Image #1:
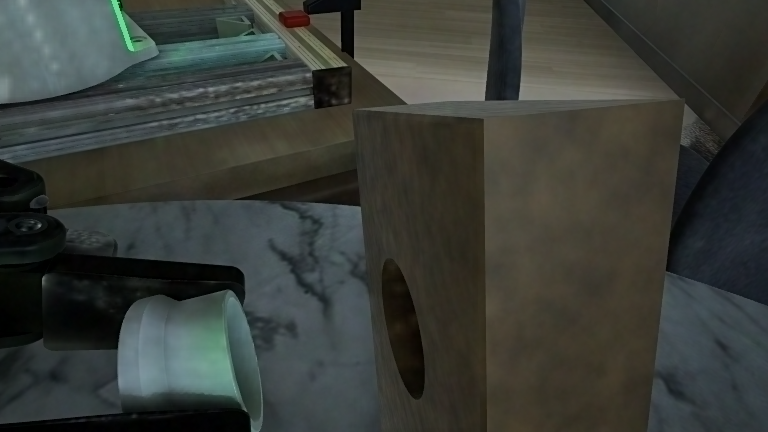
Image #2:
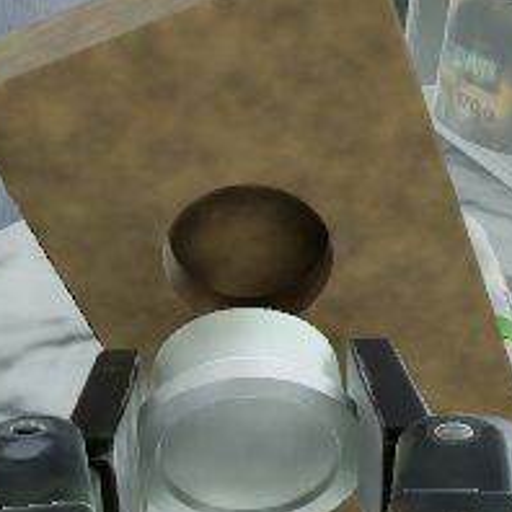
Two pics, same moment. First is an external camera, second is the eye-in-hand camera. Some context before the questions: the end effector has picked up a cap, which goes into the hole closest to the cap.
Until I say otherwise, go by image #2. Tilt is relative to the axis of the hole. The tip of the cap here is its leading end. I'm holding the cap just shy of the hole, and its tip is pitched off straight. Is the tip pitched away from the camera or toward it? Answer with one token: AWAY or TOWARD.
TOWARD

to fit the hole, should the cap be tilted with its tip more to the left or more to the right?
right

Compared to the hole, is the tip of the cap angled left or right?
Left.

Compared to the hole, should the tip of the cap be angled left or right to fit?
Right.
